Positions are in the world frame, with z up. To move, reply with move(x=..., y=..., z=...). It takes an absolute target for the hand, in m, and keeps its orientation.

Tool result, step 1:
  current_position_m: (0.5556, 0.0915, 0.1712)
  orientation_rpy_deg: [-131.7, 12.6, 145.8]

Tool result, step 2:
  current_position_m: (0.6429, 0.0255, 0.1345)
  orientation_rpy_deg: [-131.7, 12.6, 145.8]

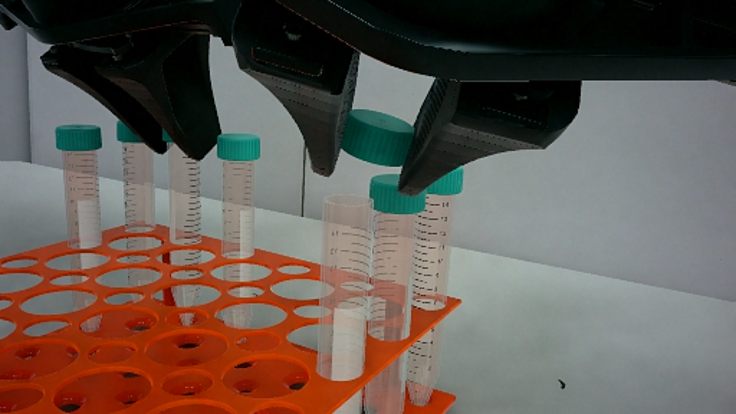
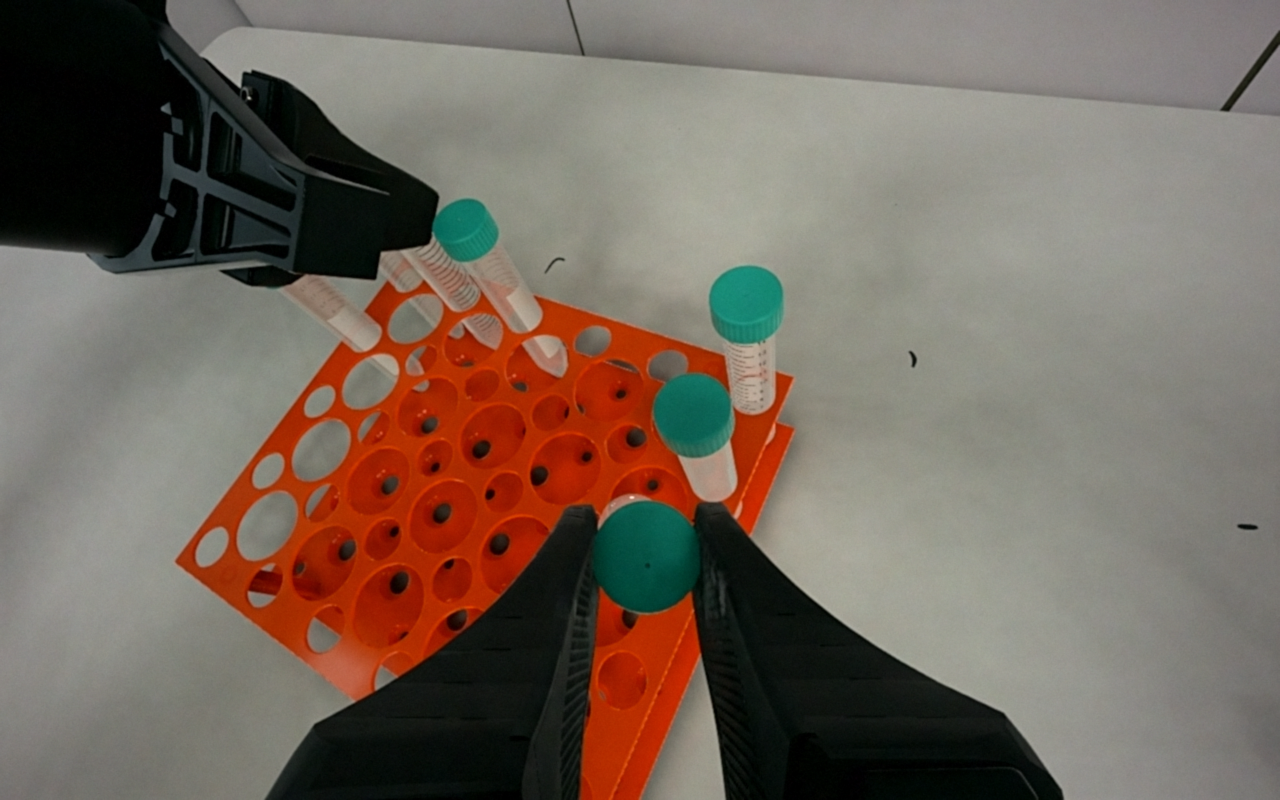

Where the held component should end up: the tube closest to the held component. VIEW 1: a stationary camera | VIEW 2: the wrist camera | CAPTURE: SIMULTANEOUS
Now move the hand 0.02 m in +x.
move(x=0.6629, y=0.0255, z=0.1345)
